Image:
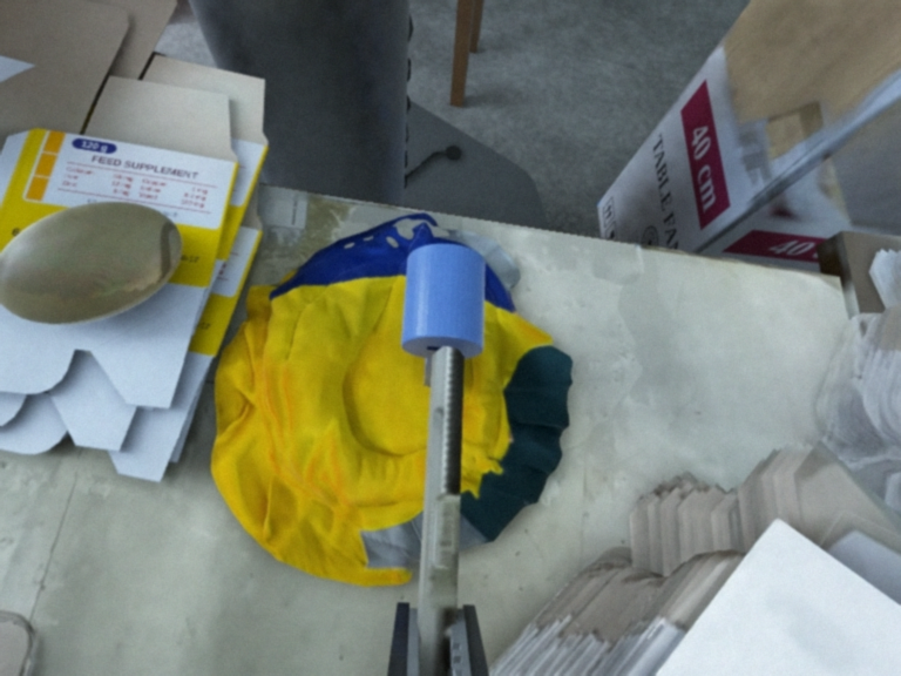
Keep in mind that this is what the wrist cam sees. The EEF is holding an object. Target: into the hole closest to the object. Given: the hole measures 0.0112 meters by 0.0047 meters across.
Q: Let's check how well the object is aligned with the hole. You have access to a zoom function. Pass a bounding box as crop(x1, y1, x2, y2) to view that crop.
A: crop(370, 300, 530, 460)
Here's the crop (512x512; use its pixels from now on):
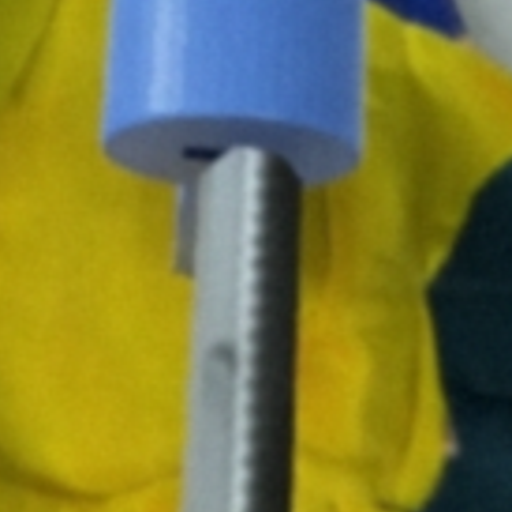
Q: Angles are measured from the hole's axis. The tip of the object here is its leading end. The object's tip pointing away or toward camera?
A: away
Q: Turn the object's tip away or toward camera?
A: toward
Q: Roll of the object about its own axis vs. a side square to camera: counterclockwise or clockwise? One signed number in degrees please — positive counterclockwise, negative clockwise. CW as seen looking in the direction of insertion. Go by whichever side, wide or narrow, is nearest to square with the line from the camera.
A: -20
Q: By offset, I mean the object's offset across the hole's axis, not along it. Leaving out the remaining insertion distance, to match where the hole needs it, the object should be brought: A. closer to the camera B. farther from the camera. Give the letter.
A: B
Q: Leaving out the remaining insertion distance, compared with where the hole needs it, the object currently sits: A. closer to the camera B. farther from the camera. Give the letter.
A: A
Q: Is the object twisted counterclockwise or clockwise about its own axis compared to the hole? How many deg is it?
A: Clockwise, 15 degrees
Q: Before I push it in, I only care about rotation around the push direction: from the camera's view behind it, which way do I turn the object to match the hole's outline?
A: Counterclockwise
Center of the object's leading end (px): (252,156)
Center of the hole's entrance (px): (231,156)
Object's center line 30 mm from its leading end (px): (240,432)
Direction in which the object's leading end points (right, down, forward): [0.04, -0.92, 0.40]
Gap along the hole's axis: 2.2 mm
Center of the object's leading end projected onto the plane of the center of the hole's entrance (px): (253,136)
